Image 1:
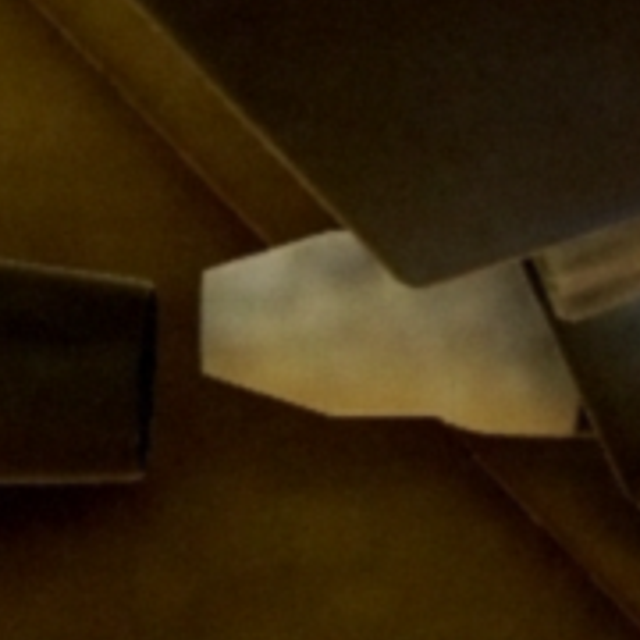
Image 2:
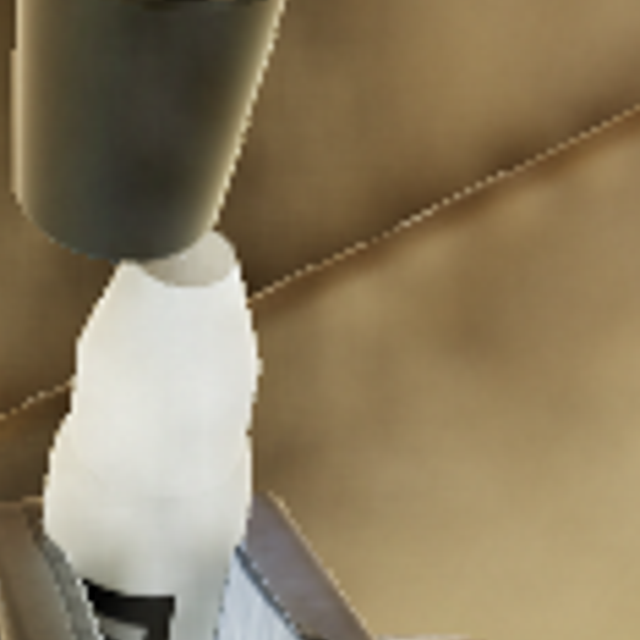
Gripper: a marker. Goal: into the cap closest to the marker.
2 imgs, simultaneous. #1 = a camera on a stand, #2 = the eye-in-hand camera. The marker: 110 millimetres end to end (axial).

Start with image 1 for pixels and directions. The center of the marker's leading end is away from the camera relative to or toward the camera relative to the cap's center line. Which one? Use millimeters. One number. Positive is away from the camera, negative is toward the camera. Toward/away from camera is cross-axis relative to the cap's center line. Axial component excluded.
3.2

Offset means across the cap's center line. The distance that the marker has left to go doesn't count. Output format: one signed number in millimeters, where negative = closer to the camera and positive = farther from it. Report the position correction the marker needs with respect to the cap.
-3.2

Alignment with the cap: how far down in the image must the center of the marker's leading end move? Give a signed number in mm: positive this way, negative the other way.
4.8

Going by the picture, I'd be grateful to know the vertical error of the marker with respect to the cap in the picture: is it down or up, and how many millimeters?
Up, 4.8 mm

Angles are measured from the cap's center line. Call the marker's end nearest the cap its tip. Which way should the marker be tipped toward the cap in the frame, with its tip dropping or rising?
rising

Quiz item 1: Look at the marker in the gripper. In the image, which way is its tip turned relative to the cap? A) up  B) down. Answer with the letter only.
B
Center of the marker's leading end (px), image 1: (203, 322)
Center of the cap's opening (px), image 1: (143, 380)
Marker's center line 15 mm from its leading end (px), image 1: (395, 323)
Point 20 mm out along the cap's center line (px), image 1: (403, 396)
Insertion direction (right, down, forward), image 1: [-1.00, -0.06, 0.03]
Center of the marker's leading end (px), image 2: (183, 254)
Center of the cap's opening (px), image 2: (116, 196)
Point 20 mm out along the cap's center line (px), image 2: (83, 391)
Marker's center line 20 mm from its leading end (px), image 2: (155, 448)
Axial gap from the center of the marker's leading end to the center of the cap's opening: 4.2 mm
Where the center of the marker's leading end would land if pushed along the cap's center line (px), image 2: (192, 211)
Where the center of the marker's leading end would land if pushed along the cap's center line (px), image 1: (150, 319)

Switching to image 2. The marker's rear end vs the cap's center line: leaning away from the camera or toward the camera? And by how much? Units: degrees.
Toward, 1.5°

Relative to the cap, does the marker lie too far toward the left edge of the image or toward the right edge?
It lies too far toward the right edge.

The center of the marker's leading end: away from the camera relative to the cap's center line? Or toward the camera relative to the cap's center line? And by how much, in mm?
Toward, 0.1 mm
